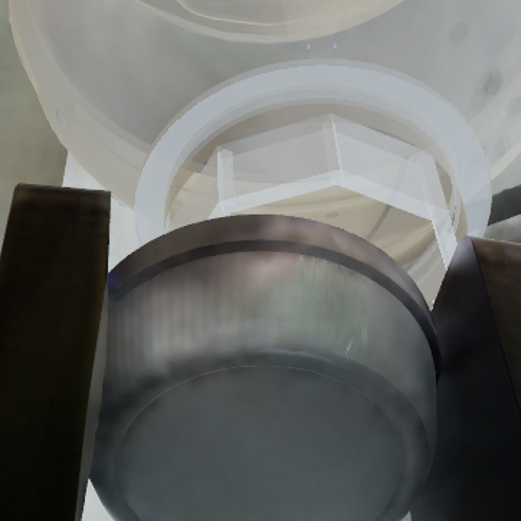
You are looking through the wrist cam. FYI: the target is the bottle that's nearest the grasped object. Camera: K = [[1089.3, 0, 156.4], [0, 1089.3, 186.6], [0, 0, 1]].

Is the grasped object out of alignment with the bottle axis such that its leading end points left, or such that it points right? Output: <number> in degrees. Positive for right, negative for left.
-1

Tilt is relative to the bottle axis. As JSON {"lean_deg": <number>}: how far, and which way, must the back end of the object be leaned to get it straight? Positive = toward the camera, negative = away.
{"lean_deg": -4}

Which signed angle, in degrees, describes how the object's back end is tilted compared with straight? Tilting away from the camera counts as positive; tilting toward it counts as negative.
-4°

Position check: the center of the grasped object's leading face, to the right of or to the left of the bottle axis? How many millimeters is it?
Left, 5.8 mm

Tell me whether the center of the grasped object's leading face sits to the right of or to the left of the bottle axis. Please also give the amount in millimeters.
Left, 5.8 mm

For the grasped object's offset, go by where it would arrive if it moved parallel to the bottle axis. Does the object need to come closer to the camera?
Yes.

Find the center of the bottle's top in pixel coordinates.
(318, 289)

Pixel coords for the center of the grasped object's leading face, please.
(253, 361)

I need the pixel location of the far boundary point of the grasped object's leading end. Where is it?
(266, 482)

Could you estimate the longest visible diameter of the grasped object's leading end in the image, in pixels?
362 px

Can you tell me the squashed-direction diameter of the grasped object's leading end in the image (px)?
268 px

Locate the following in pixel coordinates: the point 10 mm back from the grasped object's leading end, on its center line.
(259, 456)

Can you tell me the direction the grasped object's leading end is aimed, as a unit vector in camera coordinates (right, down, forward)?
[0.03, -0.58, 0.82]

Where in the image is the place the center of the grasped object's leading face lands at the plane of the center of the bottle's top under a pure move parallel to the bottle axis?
(251, 327)

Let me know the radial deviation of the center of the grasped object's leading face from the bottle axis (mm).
7.0 mm
